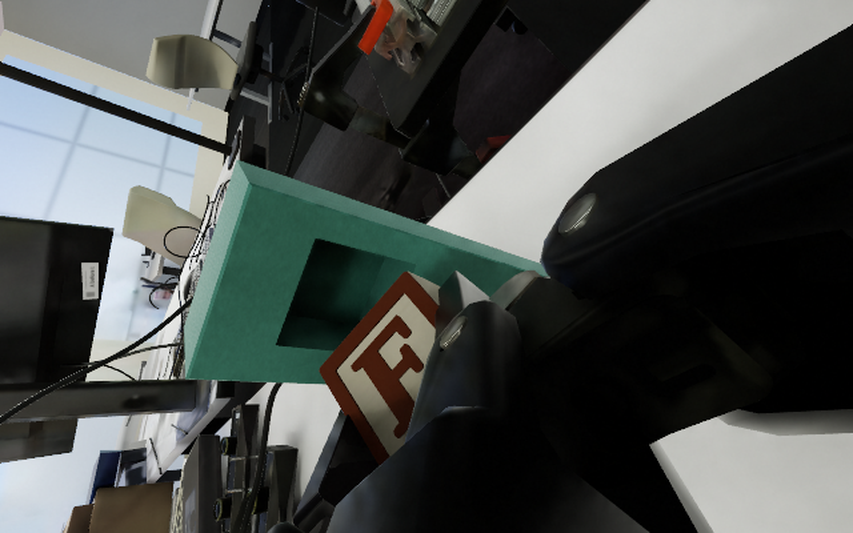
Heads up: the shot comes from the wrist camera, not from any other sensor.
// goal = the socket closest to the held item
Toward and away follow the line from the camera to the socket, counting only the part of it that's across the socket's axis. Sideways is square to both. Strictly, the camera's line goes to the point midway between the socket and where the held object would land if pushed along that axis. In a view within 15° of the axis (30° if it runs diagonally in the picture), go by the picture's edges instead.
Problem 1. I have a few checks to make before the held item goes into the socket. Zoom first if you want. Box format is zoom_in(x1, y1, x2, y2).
zoom_in(200, 70, 520, 390)
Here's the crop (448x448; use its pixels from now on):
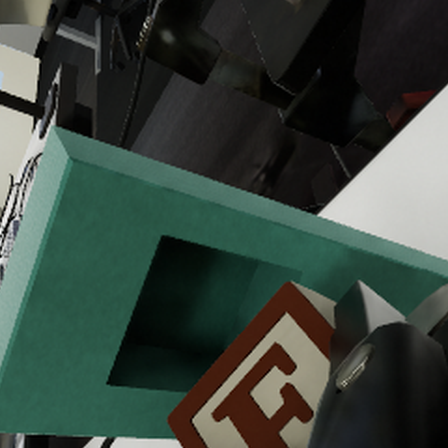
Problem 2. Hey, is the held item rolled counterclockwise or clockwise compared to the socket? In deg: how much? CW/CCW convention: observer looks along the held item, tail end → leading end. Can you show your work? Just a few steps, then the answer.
Across its leading end, its midline runs from (222, 422) to (333, 299)
Matched to the socket, that would run from (237, 421) to (320, 296)
So it's rolled about 15° clockwise
Final answer: clockwise, 15°
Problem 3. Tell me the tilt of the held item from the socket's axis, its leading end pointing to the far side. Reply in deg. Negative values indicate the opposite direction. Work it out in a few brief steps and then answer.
If it were straight, the held item would be seen about 42° from end-on
It's seen about 63° from end-on
Its tail end leans 63 - 42 = 21° to the far side, so its leading end points to the near side
Final answer: -21
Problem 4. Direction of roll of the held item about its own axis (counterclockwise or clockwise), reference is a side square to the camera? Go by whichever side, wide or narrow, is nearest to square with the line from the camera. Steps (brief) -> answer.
Across its leading end, its midline runs from (222, 422) to (333, 299)
Square to the camera, that would run from (207, 417) to (342, 309)
So it's rolled about 20° counterclockwise
Final answer: counterclockwise
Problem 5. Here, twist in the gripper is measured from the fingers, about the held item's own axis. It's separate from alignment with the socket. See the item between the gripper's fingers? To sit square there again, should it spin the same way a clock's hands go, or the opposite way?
It should spin the opposite way to a clock's hands, by 2°.
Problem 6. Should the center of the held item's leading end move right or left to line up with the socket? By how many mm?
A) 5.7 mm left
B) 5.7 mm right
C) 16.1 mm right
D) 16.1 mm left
A
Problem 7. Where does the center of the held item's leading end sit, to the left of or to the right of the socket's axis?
right
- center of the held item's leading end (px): (276, 362)
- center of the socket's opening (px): (209, 325)
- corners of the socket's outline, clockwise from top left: (161, 234), (303, 271), (247, 398), (105, 385)
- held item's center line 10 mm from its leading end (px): (310, 405)
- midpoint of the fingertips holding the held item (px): (328, 409)
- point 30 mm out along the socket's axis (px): (273, 418)
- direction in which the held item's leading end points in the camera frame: [-0.59, -0.62, 0.52]
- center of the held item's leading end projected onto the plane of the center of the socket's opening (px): (237, 313)
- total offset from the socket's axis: 5.9 mm
